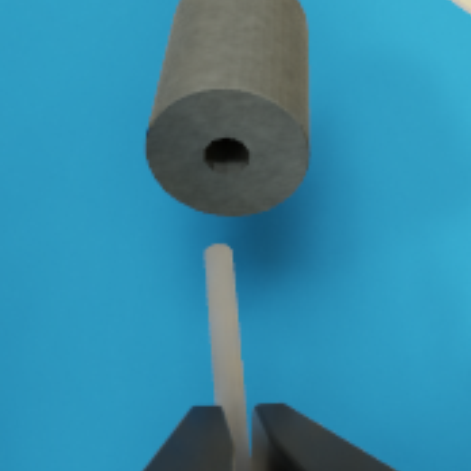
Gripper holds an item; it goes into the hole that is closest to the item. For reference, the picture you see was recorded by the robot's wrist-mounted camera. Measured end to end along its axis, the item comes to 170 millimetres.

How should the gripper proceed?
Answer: Swing the item's tail end 9° left and 10° closer to the camera, pivoting on its leading end. Shift the item 4.3 mm closer to the camera. Then guide it straight in.
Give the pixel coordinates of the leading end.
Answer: (217, 249)
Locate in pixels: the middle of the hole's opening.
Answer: (226, 156)
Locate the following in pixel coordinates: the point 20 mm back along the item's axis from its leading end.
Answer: (227, 366)
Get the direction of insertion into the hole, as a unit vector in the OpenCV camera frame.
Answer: [0.12, -0.73, 0.68]
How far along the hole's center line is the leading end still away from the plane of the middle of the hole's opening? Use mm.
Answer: 17.6 mm
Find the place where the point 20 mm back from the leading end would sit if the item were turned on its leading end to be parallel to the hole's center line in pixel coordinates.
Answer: (206, 351)
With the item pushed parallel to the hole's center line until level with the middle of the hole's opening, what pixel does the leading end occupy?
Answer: (226, 176)
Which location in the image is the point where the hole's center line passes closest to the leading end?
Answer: (218, 229)
